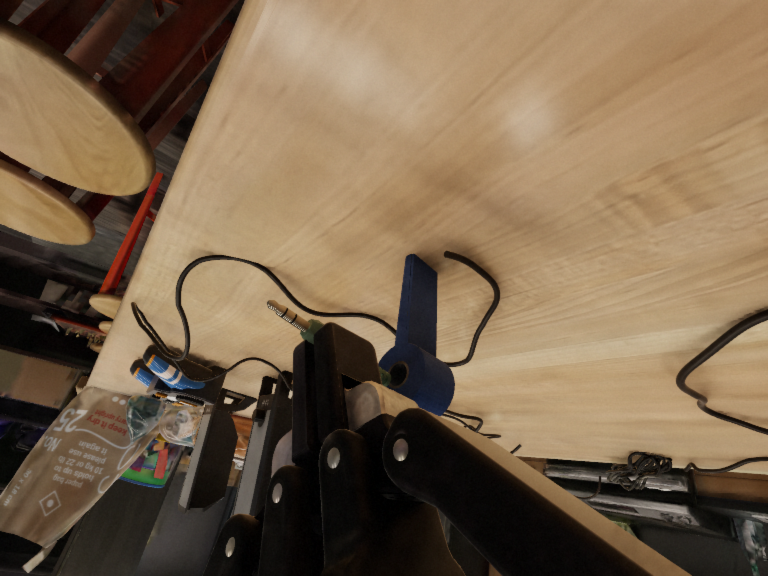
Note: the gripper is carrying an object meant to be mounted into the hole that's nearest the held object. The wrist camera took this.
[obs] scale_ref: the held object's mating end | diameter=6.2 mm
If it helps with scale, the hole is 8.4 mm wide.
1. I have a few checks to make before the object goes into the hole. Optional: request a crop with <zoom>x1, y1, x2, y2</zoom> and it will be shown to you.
<zoom>340, 340, 440, 440</zoom>
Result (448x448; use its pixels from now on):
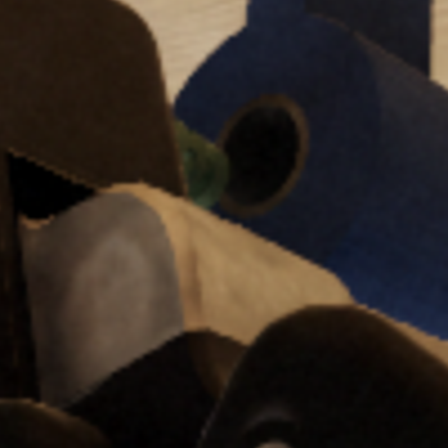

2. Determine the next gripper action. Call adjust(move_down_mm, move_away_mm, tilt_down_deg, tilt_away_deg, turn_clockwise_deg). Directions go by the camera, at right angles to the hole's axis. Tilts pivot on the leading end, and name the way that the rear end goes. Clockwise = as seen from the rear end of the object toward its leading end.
adjust(-3.9, -1.7, 6, -8, 0)
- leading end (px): (205,183)
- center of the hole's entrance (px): (258,154)
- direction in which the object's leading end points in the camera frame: [0.69, 0.57, 0.45]
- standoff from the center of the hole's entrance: 2 mm
